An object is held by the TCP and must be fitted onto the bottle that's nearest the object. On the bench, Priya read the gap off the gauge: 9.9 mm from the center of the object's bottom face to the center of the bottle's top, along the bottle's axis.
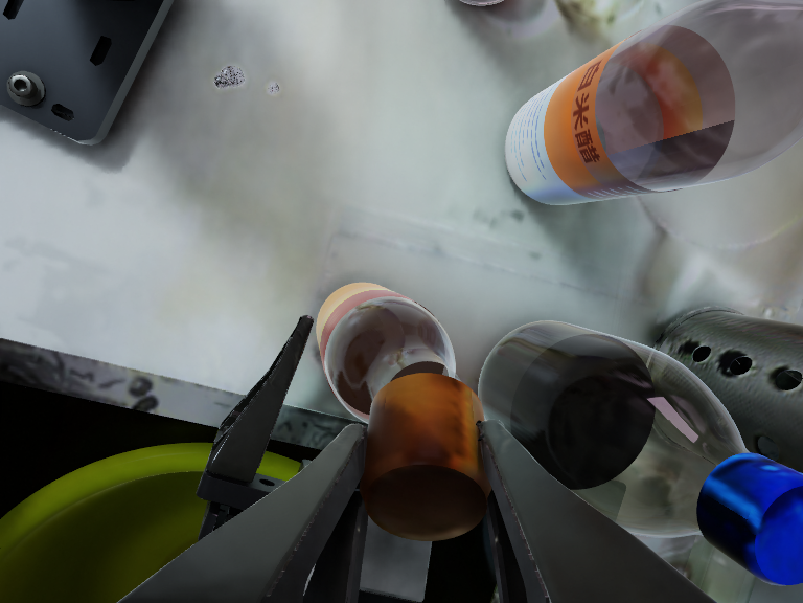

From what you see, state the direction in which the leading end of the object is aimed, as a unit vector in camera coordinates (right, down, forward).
[0.05, -0.54, 0.84]
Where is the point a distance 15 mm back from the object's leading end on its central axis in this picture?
[426, 458]
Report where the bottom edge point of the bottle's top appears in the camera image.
[424, 445]
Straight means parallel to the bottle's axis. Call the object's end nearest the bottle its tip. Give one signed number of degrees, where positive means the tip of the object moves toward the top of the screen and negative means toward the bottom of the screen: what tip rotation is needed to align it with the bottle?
-27
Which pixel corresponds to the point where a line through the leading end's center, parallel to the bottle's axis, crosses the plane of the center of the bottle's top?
[418, 405]
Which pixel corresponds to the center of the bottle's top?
[425, 403]
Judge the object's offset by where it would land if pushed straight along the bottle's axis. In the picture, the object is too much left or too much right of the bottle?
Too much left
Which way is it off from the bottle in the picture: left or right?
Left
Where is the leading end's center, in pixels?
[426, 416]
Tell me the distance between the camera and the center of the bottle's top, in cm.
15.7 cm
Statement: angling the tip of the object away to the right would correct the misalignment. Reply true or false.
false
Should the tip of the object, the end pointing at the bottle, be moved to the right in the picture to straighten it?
No
